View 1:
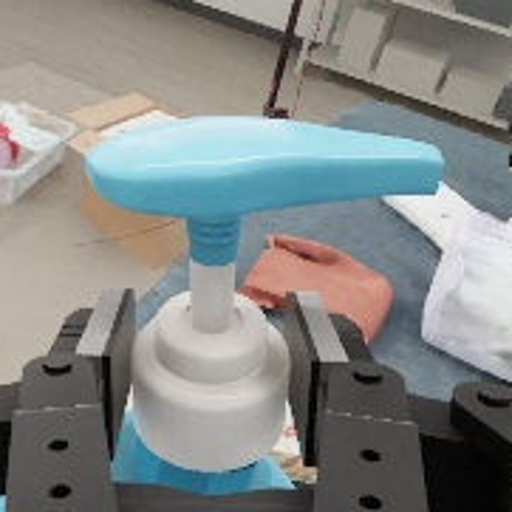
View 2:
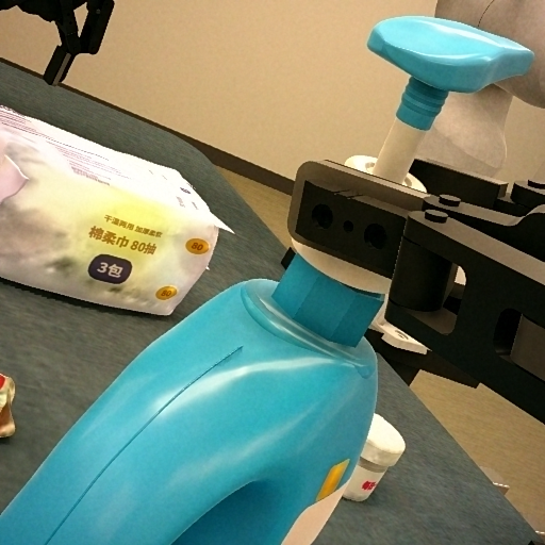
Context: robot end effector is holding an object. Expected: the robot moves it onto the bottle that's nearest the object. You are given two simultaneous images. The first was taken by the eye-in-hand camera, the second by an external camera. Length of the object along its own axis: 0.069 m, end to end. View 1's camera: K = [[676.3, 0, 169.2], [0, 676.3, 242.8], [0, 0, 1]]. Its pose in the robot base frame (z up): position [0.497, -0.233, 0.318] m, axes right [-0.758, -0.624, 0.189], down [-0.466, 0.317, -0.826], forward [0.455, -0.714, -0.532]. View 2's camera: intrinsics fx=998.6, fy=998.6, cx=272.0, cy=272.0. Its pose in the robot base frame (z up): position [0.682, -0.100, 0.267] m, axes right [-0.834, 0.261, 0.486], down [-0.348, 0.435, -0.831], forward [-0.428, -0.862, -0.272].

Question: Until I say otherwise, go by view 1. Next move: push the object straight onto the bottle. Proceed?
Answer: No. Swing the object's tail end 11 deg to the right, pivoting on its bottom. Then guide it straight on.
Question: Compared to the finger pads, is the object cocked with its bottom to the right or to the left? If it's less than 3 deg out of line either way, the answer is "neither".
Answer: neither
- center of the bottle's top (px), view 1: (205, 424)
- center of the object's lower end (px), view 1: (208, 411)
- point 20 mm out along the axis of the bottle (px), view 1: (225, 362)
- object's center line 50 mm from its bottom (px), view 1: (213, 223)
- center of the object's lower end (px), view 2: (349, 258)
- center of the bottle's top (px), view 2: (343, 271)
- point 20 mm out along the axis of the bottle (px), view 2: (379, 211)
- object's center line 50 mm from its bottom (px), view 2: (423, 98)
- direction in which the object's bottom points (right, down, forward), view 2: [-0.35, 0.83, 0.42]
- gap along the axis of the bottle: 4.3 mm
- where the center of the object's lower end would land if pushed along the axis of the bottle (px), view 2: (342, 271)
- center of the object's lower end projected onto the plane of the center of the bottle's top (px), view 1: (204, 423)
